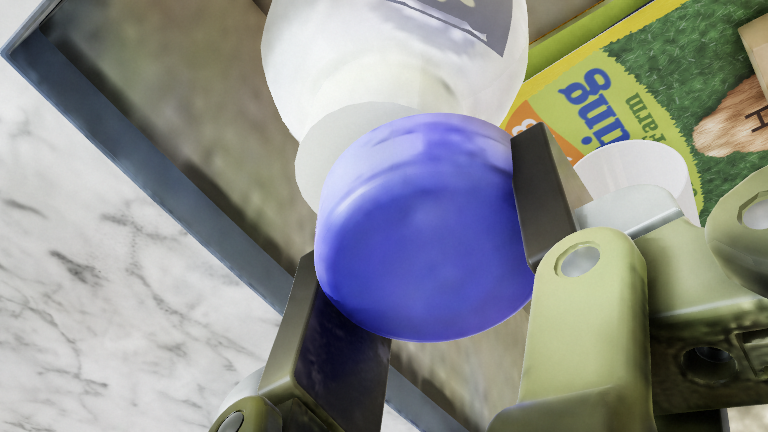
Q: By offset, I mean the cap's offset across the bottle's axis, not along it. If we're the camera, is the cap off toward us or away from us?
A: toward us
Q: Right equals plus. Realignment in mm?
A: -9.8 mm
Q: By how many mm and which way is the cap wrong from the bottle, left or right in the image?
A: 9.8 mm right
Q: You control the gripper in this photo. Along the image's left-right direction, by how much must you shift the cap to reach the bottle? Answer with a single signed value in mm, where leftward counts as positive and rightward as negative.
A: +9.8 mm
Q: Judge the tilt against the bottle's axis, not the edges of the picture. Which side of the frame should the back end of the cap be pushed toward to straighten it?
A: Left
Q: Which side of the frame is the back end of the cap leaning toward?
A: Right
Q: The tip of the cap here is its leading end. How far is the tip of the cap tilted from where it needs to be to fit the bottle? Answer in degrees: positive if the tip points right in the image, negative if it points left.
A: -5°
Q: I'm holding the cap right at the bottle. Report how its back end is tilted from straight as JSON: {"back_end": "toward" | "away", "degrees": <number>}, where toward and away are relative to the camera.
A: {"back_end": "toward", "degrees": 3}
